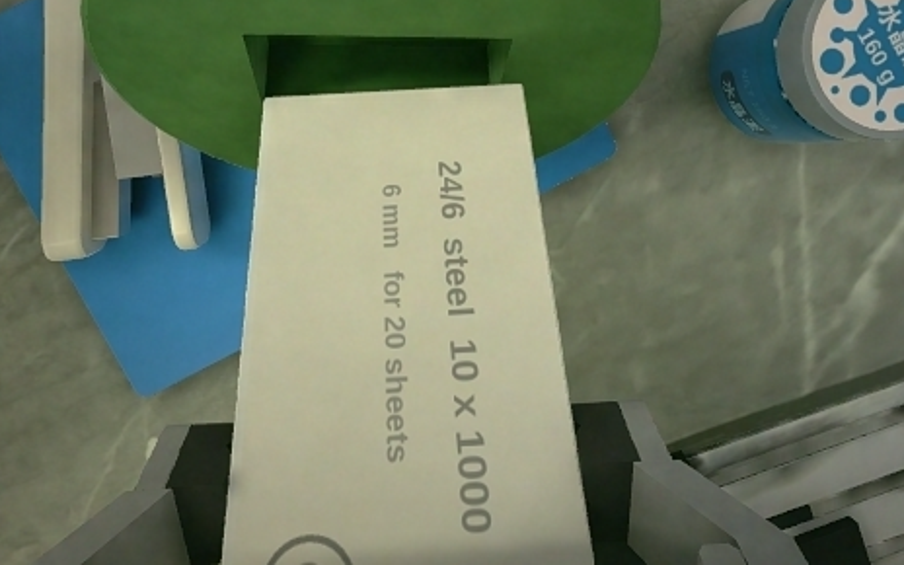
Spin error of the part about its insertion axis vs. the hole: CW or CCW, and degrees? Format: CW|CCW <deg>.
CCW 5
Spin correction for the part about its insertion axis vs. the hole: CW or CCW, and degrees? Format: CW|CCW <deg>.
CW 5
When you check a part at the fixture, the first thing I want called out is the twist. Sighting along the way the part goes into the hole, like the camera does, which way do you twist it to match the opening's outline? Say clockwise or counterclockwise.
clockwise
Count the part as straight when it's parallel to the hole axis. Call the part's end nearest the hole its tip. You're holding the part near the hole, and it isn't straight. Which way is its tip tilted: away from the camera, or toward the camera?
away
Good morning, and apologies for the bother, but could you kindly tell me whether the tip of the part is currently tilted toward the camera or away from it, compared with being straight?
Away
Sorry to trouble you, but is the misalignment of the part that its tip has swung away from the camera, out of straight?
Yes
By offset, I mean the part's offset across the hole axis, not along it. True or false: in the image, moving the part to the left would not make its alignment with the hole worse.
True
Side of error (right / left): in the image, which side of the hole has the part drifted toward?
Right
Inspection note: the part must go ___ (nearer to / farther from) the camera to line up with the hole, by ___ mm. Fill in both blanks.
Nearer to, 6.7 mm
